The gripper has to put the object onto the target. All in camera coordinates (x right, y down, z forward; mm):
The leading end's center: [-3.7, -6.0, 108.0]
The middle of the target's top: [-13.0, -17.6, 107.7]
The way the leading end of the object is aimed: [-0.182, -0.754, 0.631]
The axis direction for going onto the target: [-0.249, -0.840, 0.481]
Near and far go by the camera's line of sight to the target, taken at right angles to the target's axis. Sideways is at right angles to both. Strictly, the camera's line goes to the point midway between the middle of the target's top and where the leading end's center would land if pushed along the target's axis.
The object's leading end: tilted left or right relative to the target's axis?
right
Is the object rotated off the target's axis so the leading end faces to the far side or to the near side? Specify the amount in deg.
10° to the far side
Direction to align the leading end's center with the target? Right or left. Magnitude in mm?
6.0 mm left
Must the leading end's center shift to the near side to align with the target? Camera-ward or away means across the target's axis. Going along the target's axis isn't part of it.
yes
